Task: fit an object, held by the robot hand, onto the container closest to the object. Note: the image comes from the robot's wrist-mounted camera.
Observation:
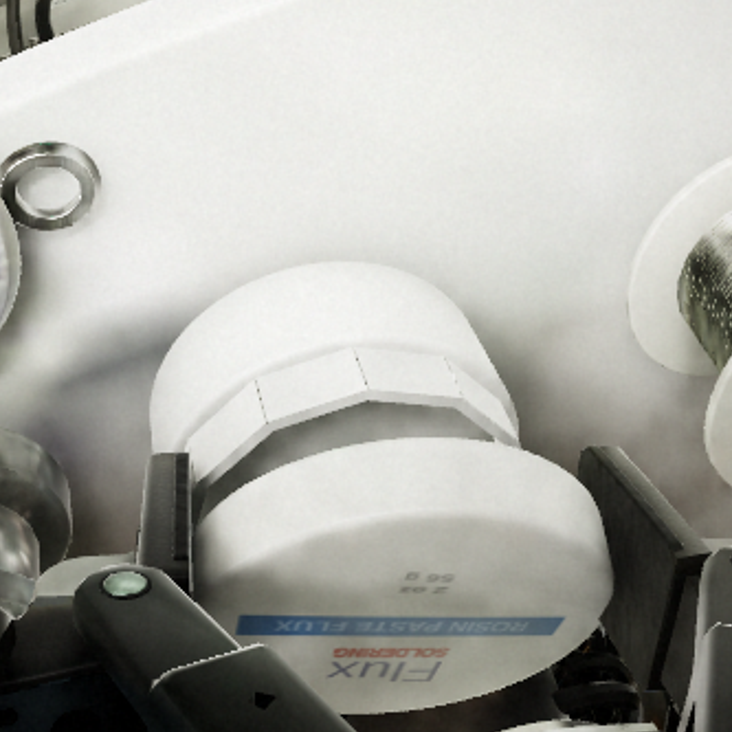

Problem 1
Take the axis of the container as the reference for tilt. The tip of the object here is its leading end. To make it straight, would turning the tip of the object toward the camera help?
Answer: No
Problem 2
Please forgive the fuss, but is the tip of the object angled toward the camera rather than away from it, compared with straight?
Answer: Yes
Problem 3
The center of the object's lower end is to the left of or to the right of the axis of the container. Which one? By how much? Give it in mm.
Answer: right, 3.6 mm
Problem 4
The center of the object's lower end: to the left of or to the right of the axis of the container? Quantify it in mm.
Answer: right, 3.6 mm
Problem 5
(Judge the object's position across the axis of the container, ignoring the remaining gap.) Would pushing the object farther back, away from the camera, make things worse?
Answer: No
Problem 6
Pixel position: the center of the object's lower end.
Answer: [393, 559]
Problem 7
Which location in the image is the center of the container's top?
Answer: [357, 525]
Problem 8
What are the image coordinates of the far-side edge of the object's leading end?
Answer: [420, 644]
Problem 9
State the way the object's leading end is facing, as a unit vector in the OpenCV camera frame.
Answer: [-0.04, -0.84, 0.55]
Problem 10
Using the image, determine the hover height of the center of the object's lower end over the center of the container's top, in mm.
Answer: 9.5 mm
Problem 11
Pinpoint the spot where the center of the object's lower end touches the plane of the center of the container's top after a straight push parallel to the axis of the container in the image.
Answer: [378, 513]
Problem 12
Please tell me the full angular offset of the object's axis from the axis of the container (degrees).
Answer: 11.1°
